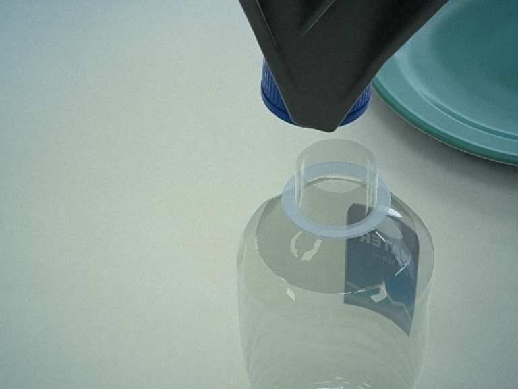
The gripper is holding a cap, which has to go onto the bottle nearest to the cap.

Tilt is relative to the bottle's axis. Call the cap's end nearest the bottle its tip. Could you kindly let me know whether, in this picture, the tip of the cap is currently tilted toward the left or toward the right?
The tip is tilted toward the left.
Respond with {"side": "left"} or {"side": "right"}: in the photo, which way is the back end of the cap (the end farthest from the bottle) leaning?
{"side": "right"}
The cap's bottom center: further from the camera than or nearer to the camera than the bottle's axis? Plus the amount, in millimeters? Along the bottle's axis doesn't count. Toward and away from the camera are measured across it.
0.9 mm nearer
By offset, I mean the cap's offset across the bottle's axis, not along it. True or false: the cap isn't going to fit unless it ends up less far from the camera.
False
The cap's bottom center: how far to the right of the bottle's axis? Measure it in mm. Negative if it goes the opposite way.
-6.2
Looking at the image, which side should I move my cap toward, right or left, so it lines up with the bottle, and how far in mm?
Right, 6.2 mm
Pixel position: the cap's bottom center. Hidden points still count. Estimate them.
(315, 93)
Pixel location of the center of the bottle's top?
(336, 166)
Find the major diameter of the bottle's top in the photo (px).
82
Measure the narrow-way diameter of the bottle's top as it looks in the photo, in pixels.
56
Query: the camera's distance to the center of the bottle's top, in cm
42.0 cm
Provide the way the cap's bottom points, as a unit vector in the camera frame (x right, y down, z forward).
[-0.04, 0.72, 0.69]
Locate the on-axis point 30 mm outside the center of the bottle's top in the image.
(338, 86)
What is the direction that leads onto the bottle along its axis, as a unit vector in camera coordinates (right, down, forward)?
[0.02, 0.72, 0.70]
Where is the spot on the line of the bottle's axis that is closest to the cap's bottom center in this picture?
(338, 91)
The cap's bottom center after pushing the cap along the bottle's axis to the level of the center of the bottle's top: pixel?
(315, 168)
